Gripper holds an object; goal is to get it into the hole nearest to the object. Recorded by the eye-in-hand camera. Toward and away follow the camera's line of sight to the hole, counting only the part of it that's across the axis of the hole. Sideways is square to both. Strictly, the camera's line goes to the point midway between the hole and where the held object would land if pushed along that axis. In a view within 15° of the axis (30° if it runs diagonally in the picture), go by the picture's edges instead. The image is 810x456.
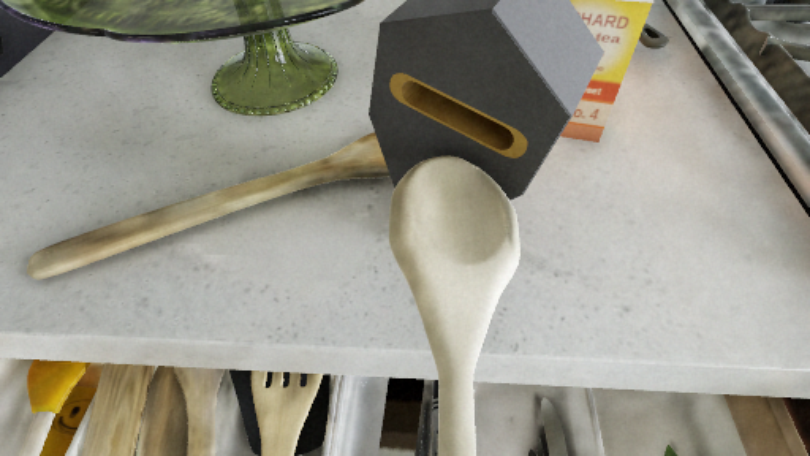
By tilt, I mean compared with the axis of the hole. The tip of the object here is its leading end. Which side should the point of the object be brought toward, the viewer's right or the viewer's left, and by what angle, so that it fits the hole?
The viewer's right, 22°

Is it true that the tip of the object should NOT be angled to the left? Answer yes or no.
yes

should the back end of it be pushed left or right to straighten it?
left

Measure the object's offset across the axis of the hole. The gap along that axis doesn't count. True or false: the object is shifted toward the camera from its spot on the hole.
False

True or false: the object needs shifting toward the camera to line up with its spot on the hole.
True

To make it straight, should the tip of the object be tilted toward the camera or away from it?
The tip should be tilted 14° toward the camera.

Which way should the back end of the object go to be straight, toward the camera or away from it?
Away from the camera, by 14°.
